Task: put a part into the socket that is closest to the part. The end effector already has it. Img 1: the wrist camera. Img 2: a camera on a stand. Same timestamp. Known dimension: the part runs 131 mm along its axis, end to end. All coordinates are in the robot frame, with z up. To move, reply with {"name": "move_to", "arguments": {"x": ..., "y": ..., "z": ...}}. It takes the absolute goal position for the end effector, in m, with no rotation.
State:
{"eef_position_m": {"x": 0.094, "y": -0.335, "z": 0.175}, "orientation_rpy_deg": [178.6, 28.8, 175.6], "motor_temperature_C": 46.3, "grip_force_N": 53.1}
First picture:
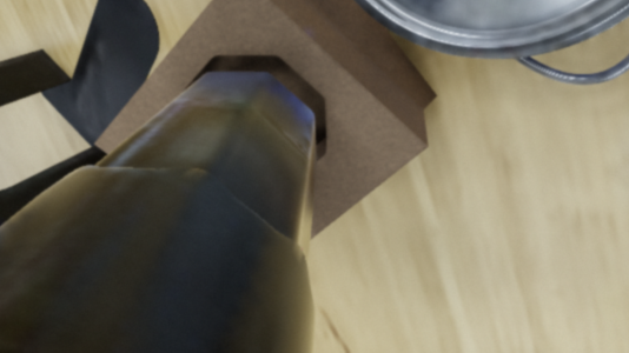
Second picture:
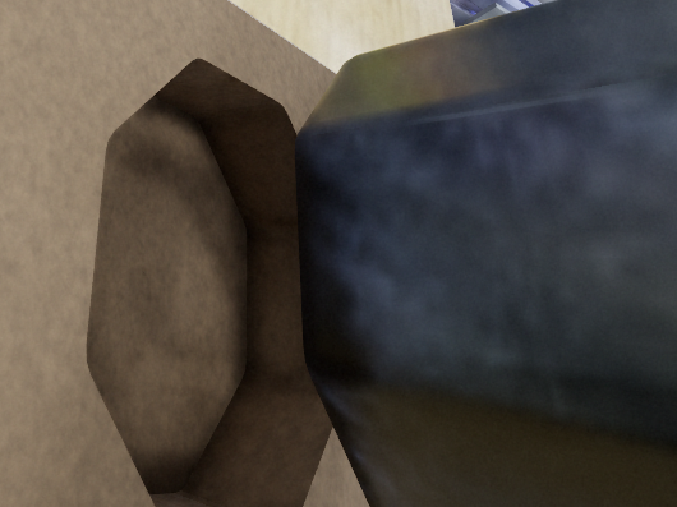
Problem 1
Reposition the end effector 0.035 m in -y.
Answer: {"name": "move_to", "arguments": {"x": 0.094, "y": -0.370, "z": 0.175}}

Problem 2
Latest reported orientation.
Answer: [178.6, 28.8, 175.6]
